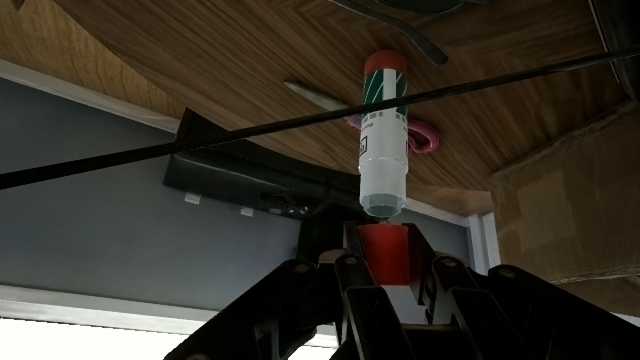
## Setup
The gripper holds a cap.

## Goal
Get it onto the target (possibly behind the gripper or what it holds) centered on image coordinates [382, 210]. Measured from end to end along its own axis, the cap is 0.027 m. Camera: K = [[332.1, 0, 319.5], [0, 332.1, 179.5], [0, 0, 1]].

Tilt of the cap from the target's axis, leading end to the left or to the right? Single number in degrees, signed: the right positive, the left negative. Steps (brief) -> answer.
Leading end at (380, 228)
20 mm back along its center line: (381, 270)
If it were straight, that would be at (379, 269)
The difference has a component of 2.6 px to the right
At about 2.18 px/mm, that's 2.6 / 2.18 = 1.2 mm
Its tail end leans asin(1.2 / 20) = 3° that way, so its leading end points to the left
So: -3
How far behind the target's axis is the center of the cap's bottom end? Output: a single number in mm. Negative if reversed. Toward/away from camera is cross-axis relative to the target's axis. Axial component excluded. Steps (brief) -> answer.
Leading end at (380, 228), target at (382, 210)
Gap along the axis ≈ 10.4 mm
Pushed straight on, it lands at (380, 209)
Its miss has a component of 1.8 px toward the viewer
Scale that way ≈ 0.75 px/mm
Offset = 1.8 / 0.75 = 2.4 mm
So: -2.4
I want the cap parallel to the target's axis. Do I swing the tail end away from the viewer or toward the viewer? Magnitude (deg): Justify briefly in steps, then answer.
If it were straight, the cap would be seen about 71° from end-on
It's seen about 80° from end-on
Its tail end leans 80 - 71 = 9° away from the viewer, so its leading end points toward the viewer
So: Toward, 9°
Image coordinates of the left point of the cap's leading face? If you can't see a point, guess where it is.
(353, 228)
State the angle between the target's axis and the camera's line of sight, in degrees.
68°
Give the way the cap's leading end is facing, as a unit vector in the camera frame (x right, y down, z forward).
[0.02, -0.95, 0.31]
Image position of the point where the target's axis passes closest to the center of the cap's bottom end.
(381, 230)
